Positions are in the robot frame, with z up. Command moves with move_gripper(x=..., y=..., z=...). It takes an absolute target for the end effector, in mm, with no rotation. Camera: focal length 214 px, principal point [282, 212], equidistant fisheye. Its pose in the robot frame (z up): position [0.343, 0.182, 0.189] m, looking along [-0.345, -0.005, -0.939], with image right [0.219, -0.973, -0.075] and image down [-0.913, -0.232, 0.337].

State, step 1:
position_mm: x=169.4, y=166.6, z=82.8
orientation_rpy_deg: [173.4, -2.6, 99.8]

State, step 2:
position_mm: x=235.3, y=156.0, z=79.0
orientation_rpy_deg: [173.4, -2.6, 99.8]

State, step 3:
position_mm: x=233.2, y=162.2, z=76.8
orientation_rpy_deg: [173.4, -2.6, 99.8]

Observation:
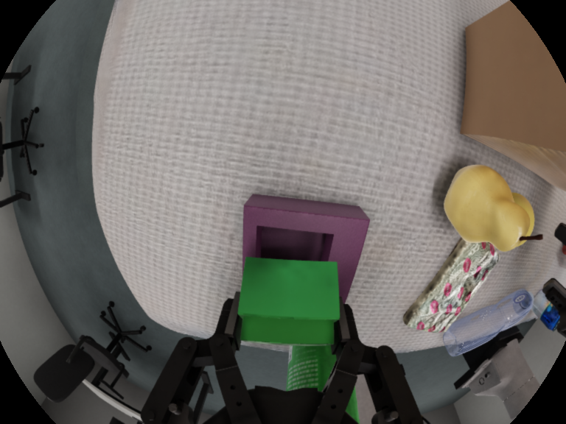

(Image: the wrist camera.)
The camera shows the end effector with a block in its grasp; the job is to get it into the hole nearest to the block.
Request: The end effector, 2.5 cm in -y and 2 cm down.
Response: move_gripper(x=233.2, y=137.2, z=56.8)

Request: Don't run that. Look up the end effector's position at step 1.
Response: x=169.4, y=166.6, z=82.8

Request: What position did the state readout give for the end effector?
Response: x=233.2, y=162.2, z=76.8
